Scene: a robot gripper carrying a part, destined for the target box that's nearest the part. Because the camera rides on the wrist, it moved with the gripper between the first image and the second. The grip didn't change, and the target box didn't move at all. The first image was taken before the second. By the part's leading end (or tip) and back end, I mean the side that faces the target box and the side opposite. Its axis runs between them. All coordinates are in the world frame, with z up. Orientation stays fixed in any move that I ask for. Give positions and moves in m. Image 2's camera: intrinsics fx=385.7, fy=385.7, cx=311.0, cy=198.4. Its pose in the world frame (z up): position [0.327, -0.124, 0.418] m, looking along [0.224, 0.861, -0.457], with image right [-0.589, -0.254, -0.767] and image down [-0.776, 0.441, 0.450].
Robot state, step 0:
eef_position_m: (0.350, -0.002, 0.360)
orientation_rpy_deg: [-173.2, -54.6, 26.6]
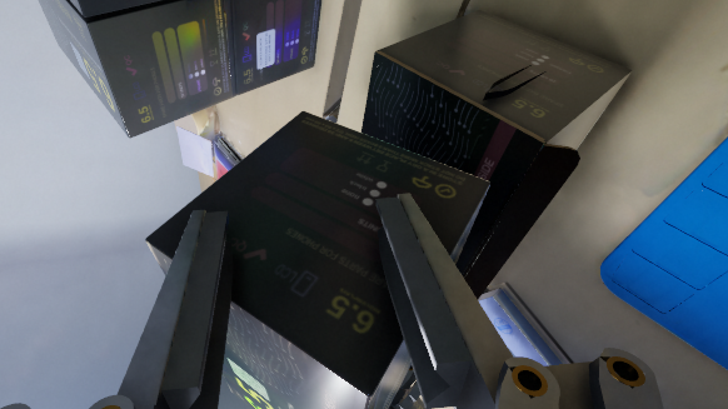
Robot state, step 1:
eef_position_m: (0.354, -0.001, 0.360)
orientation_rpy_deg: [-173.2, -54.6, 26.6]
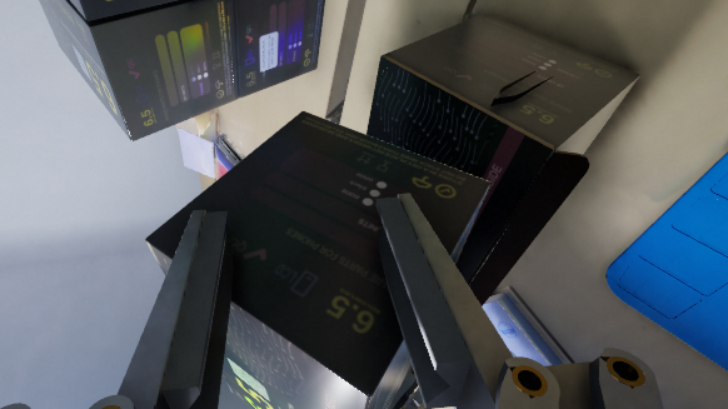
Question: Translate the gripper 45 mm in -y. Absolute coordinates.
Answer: (0.354, -0.046, 0.360)
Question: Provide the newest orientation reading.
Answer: [-173.2, -54.6, 26.6]
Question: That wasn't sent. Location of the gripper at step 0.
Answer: (0.350, -0.002, 0.360)
